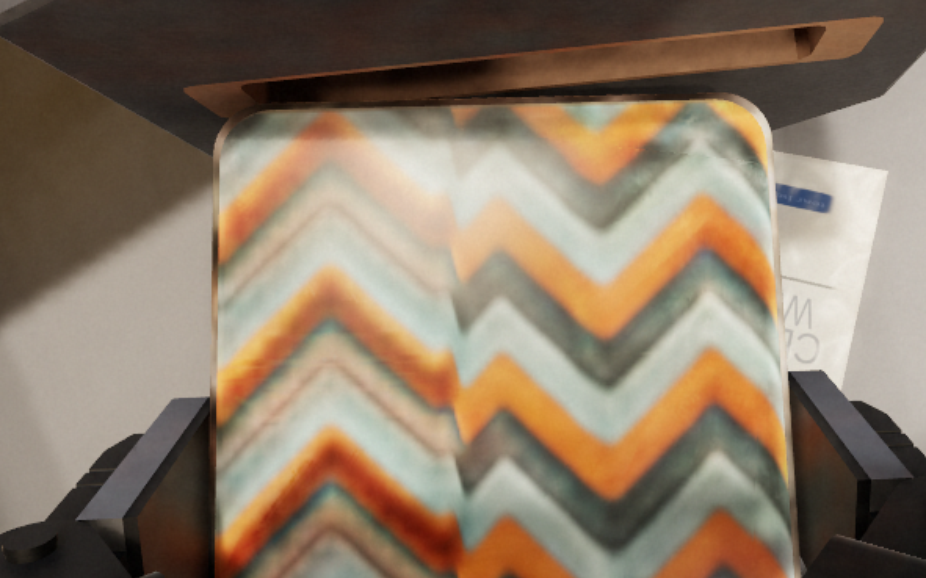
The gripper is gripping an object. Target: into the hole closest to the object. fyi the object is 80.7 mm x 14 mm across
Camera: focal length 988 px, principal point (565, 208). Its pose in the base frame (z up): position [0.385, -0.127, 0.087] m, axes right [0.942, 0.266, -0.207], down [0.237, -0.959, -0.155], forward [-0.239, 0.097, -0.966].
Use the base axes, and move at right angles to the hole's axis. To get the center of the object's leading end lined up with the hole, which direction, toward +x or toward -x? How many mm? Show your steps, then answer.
Move to the right ≈ 6.0 mm, along [0.91, 0.35, -0.23]
Move further from the camera ≈ -7.9 mm, along [-0.22, -0.08, -0.97]
x: 6.0 × 0.91 + -7.9 × -0.22 = 7.2 mm
=> 7.2 mm +x
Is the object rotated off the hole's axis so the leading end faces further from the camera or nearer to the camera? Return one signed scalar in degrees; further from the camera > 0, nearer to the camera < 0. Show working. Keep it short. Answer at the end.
If it were straight, the object would be seen about 74° from end-on
It's seen about 76° from end-on
Its back end leans 76 - 74 = 2° further from the camera, so its leading end points nearer to the camera
=> -2
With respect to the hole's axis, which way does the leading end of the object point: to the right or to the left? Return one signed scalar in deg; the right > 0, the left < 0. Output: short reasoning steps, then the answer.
Leading end at (496, 106)
50 mm back along its center line: (505, 445)
If it were straight, that would be at (524, 445)
The difference has a component of 19.0 px to the left
At about 7.02 px/mm, that's 19.0 / 7.02 = 2.7 mm
Its back end leans asin(2.7 / 50) = 3° that way, so its leading end points to the right
=> 3
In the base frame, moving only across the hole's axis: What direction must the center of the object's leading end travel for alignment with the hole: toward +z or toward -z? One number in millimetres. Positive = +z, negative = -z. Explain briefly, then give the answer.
Move to the right ≈ 6.0 mm, along [0.91, 0.35, -0.23]
Move further from the camera ≈ -7.9 mm, along [-0.22, -0.08, -0.97]
z: 6.0 × -0.23 + -7.9 × -0.97 = 6.3 mm
=> 6.3
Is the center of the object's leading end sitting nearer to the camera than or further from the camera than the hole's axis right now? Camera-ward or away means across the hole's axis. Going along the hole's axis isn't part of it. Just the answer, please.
Further
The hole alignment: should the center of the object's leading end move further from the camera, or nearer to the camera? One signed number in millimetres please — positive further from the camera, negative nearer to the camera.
-7.9
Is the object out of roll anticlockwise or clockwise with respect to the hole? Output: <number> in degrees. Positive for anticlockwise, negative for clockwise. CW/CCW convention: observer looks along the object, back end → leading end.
-5
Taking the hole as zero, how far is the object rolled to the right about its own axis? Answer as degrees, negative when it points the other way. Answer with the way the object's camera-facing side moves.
5
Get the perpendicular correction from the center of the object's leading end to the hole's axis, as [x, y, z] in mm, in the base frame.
[7.1, 2.7, 6.3]
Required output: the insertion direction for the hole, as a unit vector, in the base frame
[-0.36, 0.93, 0.00]
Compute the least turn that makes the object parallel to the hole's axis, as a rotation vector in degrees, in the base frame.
[-1, -1, 4]
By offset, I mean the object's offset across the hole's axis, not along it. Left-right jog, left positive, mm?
-6.0 mm
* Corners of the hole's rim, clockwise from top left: (235, 84), (829, 24), (808, 59), (271, 113)
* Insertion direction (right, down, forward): [-0.09, -0.98, 0.18]
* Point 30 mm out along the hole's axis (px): (552, 279)
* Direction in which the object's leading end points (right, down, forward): [-0.04, -0.99, 0.14]
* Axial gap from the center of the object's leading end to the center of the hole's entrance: 2.4 mm
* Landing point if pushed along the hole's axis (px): (495, 91)
